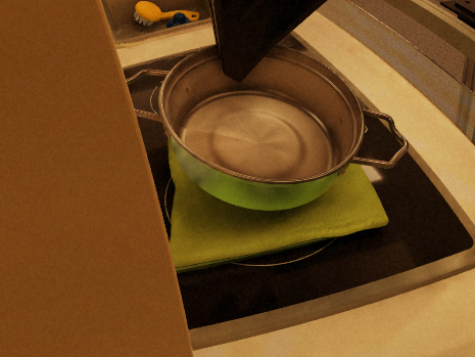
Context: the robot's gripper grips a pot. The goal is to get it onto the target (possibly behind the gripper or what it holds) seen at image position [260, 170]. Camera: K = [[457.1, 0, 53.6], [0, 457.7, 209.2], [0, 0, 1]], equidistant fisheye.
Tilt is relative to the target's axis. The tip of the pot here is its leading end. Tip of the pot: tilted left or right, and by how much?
Left by 10°
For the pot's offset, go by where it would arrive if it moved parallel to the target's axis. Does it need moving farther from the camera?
No.
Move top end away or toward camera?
away
